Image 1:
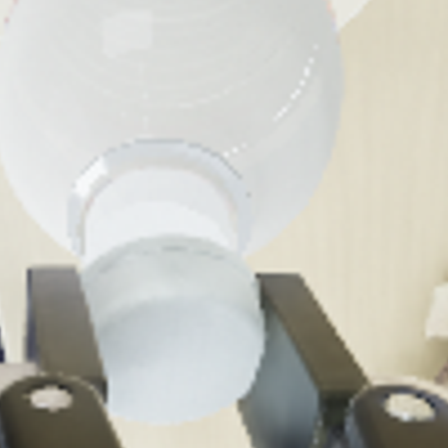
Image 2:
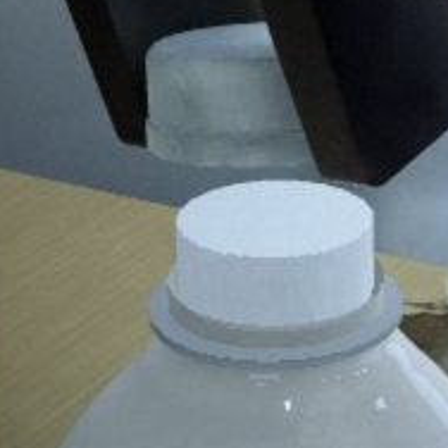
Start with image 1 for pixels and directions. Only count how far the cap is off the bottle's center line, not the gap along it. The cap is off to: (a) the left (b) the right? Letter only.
b
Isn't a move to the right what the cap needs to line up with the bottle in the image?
No
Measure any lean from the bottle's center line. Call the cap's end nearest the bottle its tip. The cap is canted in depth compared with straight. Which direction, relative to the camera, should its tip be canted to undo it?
Away from the camera
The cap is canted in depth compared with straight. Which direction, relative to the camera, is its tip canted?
Toward the camera
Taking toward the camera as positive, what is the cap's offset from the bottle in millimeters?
-1 mm
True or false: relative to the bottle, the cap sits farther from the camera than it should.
True
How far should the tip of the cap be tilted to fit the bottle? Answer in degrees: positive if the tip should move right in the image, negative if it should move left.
+8°
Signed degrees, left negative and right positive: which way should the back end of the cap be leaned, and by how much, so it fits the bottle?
-8°
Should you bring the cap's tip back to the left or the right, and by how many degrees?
The right, 8°
